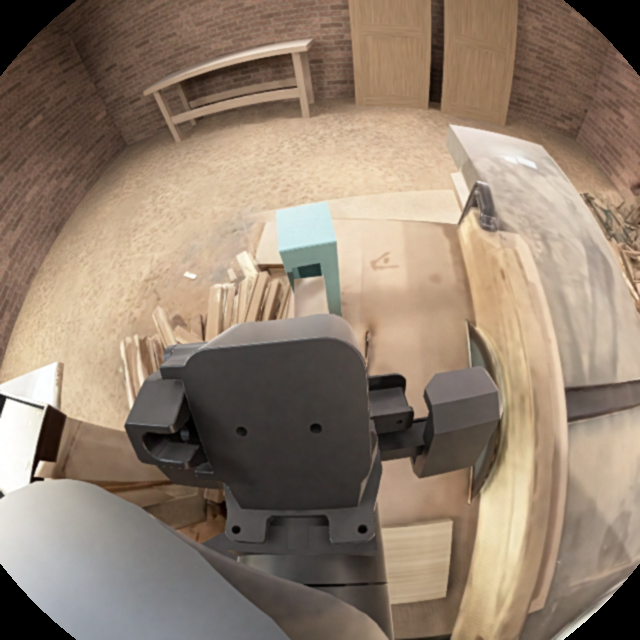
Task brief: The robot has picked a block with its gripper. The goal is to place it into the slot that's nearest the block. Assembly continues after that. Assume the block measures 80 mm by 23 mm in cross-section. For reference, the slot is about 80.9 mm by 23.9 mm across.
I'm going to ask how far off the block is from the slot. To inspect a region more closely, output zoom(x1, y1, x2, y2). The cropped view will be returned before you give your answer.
zoom(240, 240, 390, 390)
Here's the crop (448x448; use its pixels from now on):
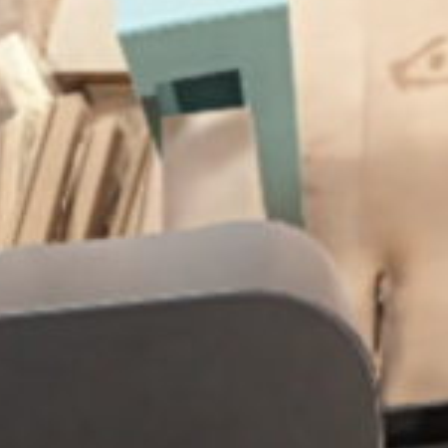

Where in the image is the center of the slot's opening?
(215, 153)

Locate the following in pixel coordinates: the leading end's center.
(224, 205)

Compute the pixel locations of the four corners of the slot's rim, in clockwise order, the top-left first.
(153, 83), (239, 68), (262, 208), (196, 219)

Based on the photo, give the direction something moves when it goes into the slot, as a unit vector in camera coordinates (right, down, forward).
[-0.14, -0.88, 0.45]

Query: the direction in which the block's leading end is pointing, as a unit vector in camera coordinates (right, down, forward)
[-0.06, -0.81, 0.58]

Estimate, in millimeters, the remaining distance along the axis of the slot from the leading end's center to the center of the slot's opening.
21.7 mm

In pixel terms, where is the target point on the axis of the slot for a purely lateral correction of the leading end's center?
(224, 213)

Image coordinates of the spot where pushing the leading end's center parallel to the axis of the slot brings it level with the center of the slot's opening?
(215, 144)

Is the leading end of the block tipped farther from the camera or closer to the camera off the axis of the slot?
farther

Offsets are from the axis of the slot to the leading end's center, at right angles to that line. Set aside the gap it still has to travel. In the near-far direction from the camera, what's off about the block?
It's too near the camera.

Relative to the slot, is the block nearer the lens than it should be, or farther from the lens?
Nearer

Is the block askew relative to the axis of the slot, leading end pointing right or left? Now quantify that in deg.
right, 4.1°
